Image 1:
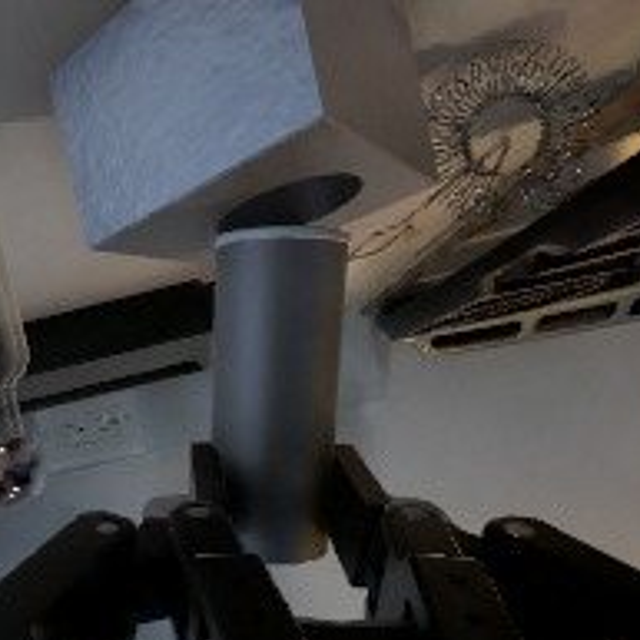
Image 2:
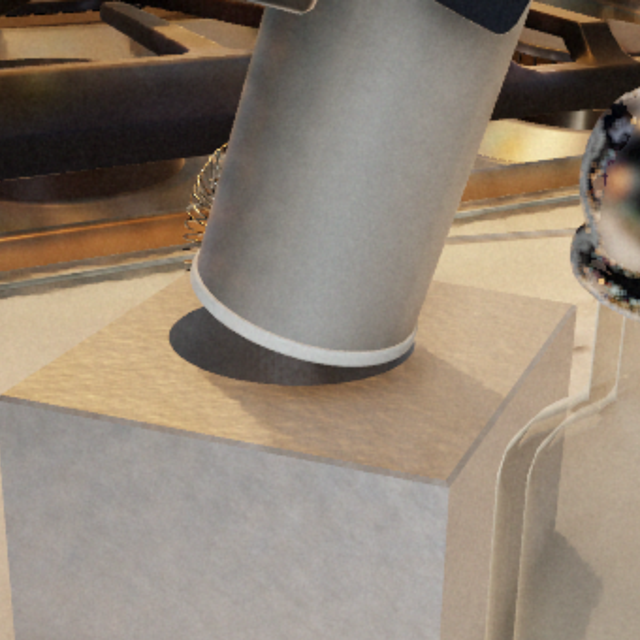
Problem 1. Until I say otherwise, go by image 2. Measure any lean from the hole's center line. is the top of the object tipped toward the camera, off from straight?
yes
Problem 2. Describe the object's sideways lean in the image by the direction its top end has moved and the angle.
Right, 14°
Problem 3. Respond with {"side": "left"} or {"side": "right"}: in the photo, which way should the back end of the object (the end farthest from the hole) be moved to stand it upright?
{"side": "left"}
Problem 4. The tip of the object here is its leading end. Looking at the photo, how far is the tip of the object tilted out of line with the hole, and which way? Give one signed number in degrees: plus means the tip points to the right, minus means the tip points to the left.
-14°
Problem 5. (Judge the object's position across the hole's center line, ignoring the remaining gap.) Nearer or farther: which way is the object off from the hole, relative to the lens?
Nearer
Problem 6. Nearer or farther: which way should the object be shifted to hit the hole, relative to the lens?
Farther
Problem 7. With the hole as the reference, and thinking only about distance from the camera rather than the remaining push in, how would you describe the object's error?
Closer to the camera than the target
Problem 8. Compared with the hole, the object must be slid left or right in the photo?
Left
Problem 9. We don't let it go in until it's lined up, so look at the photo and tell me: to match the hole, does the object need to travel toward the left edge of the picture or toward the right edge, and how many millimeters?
Toward the left edge, 1 mm
